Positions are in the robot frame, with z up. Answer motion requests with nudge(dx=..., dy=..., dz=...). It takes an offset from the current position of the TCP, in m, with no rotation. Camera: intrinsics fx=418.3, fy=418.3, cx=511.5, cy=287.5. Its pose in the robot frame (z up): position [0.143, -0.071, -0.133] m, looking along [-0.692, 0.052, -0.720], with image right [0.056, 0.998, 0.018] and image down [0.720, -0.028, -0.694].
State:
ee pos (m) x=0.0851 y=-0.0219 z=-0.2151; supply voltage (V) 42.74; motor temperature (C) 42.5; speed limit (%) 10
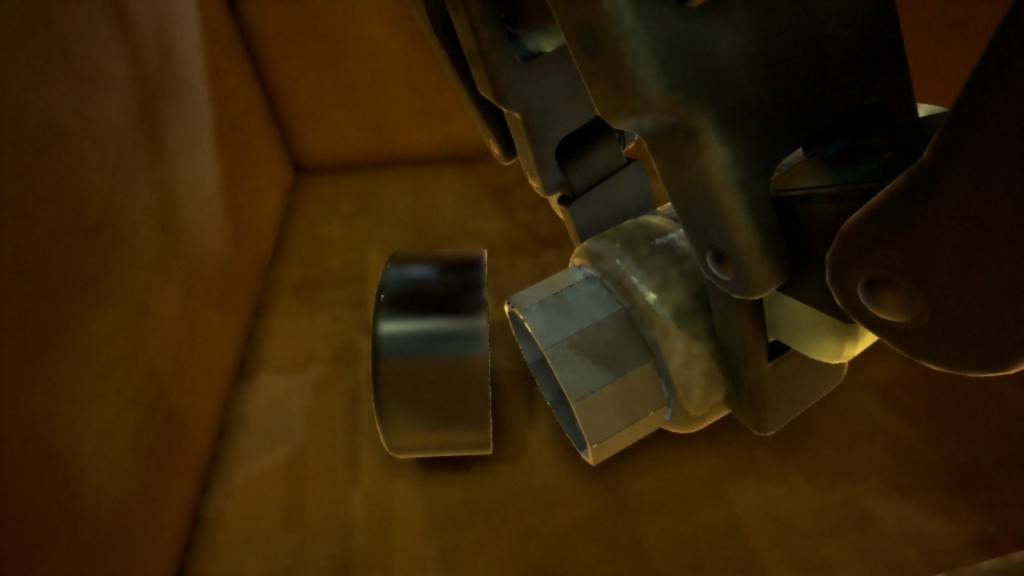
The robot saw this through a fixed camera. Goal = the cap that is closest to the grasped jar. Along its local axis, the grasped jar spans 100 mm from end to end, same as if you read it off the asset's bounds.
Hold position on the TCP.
nudge(dx=0.0000, dy=0.0000, dz=0.0000)
